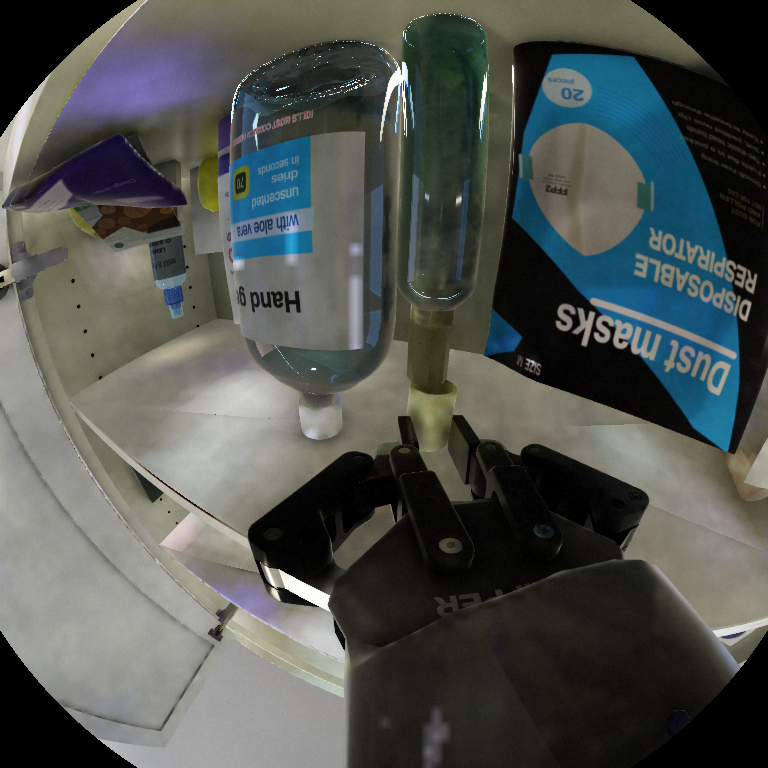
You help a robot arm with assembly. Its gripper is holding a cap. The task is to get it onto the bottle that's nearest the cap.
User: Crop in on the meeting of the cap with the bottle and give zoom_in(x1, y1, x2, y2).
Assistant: zoom_in(340, 320, 470, 450)
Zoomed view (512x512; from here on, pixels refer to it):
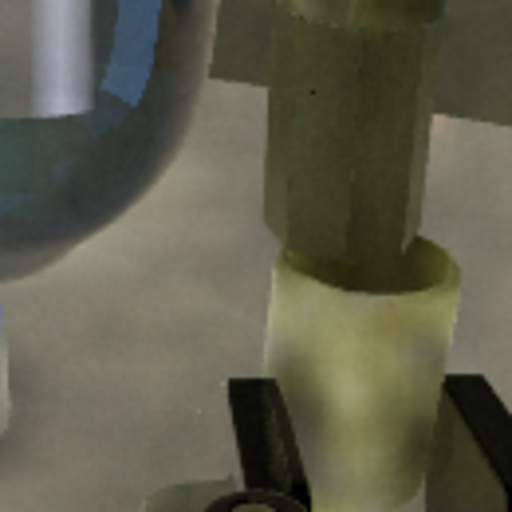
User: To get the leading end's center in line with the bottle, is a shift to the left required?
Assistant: Yes
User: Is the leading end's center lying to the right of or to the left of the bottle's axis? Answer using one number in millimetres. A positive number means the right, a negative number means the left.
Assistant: 4.1
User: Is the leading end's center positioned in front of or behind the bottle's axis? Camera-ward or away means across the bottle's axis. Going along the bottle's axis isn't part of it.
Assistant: In front
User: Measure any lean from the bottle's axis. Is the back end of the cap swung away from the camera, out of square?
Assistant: No
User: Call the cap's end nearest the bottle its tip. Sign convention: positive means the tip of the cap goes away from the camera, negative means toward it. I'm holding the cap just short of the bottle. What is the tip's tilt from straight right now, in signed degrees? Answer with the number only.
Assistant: 5
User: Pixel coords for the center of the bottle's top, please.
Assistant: (341, 224)
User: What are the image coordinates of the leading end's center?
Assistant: (370, 256)
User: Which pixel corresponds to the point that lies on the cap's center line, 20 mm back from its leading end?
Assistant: (354, 387)
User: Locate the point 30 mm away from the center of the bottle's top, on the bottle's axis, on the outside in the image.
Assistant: (326, 407)
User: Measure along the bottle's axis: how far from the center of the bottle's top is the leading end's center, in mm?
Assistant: 3.0 mm
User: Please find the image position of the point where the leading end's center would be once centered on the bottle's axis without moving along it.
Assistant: (340, 244)
